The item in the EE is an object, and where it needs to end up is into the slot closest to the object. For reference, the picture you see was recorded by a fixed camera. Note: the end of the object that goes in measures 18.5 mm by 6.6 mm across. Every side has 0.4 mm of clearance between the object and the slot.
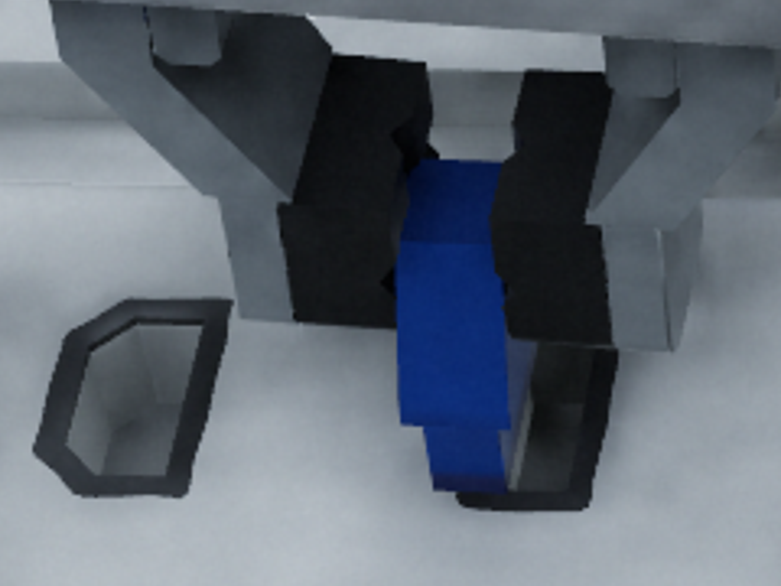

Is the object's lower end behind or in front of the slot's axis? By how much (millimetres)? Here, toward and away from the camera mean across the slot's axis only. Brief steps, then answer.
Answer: Bottom at [486, 412], slot at [542, 406]
Gap along the axis ≈ 1.4 mm
Pushed straight in, it lands at [488, 423]
Its miss has a component of 6.0 px toward the viewer
Scale that way ≈ 8.54 px/mm
Offset = 6.0 / 8.54 = 0.7 mm
Answer: 0.7 mm in front

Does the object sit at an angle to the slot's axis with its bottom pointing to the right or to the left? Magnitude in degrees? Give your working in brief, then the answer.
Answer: Bottom at [486, 412]
20 mm back along its center line: [463, 253]
If it were straight, that would be at [454, 256]
The difference has a component of 9.8 px to the right
At about 11.83 px/mm, that's 9.8 / 11.83 = 0.8 mm
Its top leans asin(0.8 / 20) = 2° that way, so its bottom points to the left
Answer: 2° left

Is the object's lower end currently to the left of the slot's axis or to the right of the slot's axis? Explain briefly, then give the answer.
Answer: Bottom at [486, 412], slot at [542, 406]
Gap along the axis ≈ 1.4 mm
Pushed straight in, it lands at [488, 423]
Its miss has a component of 56.1 px to the left
Scale that way ≈ 11.51 px/mm
Offset = 56.1 / 11.51 = 4.9 mm
Answer: left

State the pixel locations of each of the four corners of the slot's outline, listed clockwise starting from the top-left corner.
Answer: [517, 321], [601, 323], [568, 492], [482, 489]

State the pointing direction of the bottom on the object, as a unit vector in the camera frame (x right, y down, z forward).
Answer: [0.08, 0.70, 0.71]

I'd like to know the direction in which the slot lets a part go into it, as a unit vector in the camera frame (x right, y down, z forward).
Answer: [0.12, 0.69, 0.72]
